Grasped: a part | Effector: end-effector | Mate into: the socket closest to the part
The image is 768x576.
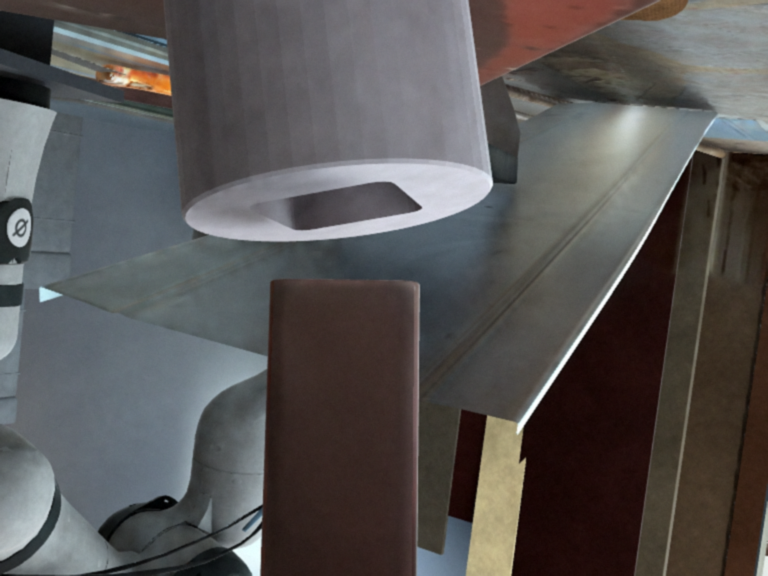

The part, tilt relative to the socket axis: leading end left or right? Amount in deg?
7 deg right
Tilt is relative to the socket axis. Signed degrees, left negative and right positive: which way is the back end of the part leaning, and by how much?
-7°
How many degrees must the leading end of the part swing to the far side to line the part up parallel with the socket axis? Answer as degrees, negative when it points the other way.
-1
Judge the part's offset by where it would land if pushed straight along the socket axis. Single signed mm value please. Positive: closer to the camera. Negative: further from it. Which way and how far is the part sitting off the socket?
-1.6
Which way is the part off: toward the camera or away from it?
Away from the camera, 1.6 mm.
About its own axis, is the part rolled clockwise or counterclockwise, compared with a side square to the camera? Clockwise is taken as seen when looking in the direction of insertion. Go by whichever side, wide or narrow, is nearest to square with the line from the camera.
counterclockwise
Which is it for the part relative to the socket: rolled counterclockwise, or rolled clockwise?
clockwise
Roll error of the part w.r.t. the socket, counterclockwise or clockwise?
clockwise
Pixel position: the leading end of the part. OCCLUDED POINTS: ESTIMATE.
(347, 290)
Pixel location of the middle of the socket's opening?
(339, 208)
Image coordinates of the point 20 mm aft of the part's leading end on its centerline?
(345, 409)
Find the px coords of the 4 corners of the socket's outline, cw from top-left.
(242, 206), (389, 179), (425, 210), (298, 231)
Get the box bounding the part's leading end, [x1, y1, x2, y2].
[267, 278, 420, 301]
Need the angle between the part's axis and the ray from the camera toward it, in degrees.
81
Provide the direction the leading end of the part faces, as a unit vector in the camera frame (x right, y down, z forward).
[0.01, -0.99, 0.15]
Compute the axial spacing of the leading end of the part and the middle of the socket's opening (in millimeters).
14.2
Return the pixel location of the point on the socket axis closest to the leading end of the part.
(348, 289)
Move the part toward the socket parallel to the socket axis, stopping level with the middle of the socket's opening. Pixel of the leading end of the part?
(338, 210)
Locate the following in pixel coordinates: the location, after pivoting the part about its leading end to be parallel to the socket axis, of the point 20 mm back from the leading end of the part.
(360, 408)
